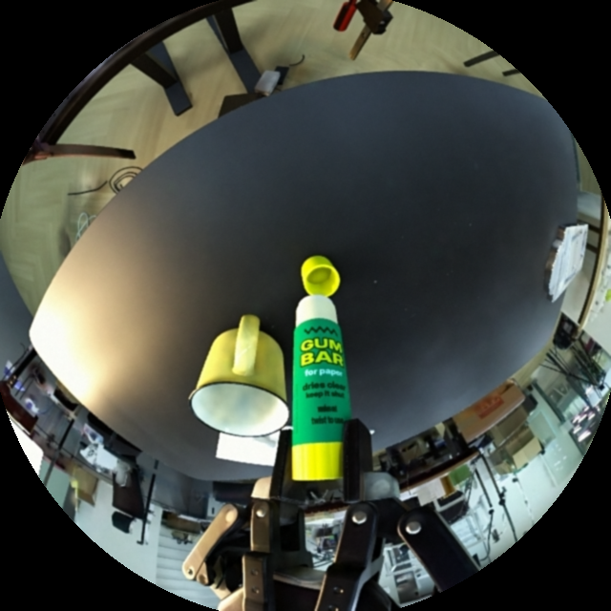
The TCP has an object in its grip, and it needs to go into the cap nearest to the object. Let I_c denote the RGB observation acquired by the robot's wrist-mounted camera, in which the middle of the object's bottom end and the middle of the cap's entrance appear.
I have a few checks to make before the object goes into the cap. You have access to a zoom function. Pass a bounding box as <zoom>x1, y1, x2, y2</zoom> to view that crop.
<zoom>240, 240, 480, 480</zoom>
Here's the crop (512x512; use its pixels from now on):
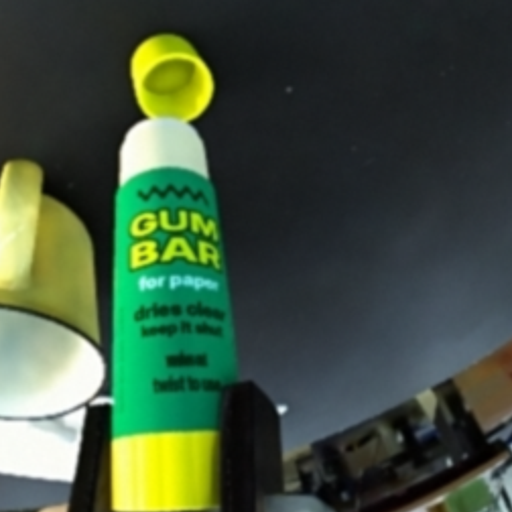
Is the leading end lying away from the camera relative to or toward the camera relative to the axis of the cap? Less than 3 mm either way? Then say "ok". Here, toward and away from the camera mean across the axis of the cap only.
ok
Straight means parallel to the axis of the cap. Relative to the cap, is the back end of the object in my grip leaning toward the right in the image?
No
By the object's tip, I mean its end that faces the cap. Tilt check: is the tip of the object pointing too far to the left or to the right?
right
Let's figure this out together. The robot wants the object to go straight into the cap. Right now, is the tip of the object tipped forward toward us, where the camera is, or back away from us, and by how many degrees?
Forward toward us, 14 degrees.
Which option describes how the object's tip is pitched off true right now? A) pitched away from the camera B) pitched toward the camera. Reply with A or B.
B
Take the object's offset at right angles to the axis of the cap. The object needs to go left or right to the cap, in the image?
Right
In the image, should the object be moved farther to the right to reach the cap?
Yes
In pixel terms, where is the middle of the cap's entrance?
(175, 90)
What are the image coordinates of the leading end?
(162, 143)
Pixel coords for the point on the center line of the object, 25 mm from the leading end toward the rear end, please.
(165, 203)
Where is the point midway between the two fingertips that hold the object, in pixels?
(182, 408)
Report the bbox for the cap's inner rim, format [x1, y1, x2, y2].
[140, 57, 209, 120]
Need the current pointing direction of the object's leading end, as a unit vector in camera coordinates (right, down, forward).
[-0.01, -0.71, 0.70]
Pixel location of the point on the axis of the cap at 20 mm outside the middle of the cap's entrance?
(184, 111)
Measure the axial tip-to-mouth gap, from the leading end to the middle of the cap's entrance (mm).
35.2 mm
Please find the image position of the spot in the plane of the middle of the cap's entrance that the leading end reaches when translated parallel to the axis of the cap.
(149, 99)
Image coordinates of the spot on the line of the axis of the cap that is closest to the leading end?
(193, 131)
